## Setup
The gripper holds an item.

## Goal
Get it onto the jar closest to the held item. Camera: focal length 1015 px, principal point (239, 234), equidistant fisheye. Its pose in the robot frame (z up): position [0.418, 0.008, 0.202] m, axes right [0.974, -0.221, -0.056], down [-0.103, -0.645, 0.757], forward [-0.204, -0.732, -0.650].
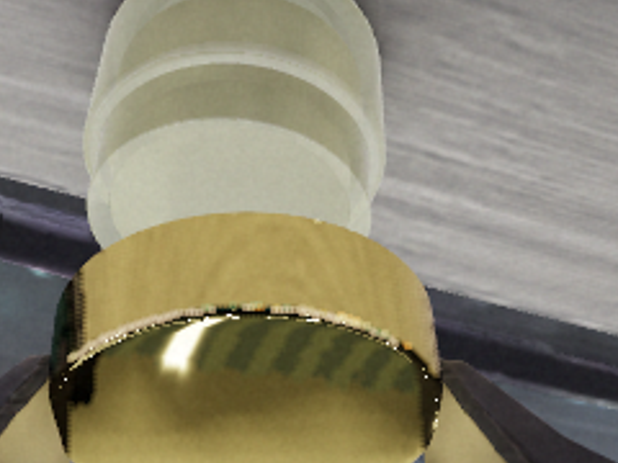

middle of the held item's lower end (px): (243, 337)
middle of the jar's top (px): (228, 222)
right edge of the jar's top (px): (370, 233)
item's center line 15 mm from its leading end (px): (245, 426)
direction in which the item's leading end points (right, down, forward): [-0.01, -0.75, 0.66]
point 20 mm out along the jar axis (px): (219, 319)
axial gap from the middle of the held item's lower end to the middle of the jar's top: 27 mm
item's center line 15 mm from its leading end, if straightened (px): (238, 426)
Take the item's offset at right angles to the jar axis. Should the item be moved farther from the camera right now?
Yes
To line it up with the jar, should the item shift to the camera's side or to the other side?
the other side
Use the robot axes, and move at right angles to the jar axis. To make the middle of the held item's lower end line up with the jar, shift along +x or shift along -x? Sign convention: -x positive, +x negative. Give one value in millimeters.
5
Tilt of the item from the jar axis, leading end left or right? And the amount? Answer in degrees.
left, 4 degrees
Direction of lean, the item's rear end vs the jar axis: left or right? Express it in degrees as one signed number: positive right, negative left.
4
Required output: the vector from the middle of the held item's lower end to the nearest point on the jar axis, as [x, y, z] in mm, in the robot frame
[-5.3, -4.8, 0.0]
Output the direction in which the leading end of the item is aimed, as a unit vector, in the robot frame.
[-0.07, 0.01, -1.00]
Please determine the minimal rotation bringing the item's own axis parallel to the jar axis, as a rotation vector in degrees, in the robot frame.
[0, -4, 0]
